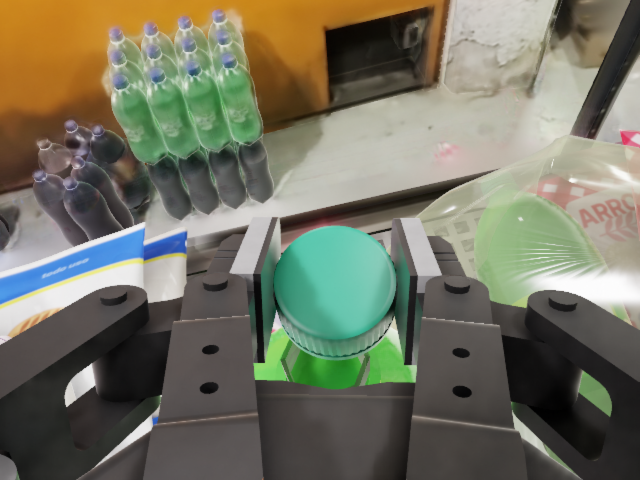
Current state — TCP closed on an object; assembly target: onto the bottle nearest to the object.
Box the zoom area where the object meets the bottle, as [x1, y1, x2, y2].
[190, 230, 440, 480]
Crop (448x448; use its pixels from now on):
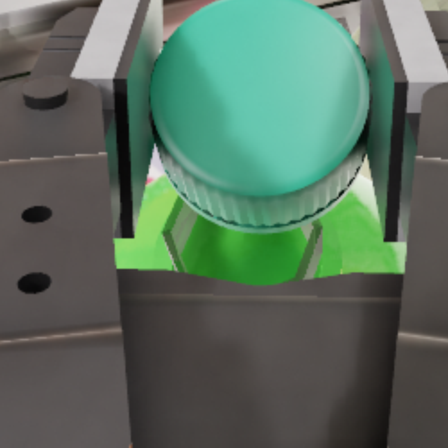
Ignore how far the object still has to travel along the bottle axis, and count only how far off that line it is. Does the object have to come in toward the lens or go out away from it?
in
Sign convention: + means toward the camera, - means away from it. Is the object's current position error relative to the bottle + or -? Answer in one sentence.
The error is -.
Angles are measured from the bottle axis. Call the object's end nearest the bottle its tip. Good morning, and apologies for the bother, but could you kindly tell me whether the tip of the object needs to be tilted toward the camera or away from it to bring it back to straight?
Toward
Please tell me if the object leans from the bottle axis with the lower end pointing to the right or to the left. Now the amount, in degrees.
left, 0.2 deg
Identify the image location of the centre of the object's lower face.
[262, 129]
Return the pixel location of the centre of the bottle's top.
[242, 228]
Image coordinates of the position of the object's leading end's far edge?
[249, 34]
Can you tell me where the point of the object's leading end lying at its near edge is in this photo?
[275, 233]
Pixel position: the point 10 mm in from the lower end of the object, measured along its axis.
[260, 104]
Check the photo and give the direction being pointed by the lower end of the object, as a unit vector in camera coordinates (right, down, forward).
[0.05, 0.44, 0.90]
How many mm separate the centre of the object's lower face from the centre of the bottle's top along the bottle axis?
21.2 mm
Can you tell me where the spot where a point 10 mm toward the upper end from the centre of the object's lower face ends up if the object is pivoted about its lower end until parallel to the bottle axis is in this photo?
[259, 97]
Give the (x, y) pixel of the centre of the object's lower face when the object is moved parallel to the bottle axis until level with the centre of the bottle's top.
[267, 186]
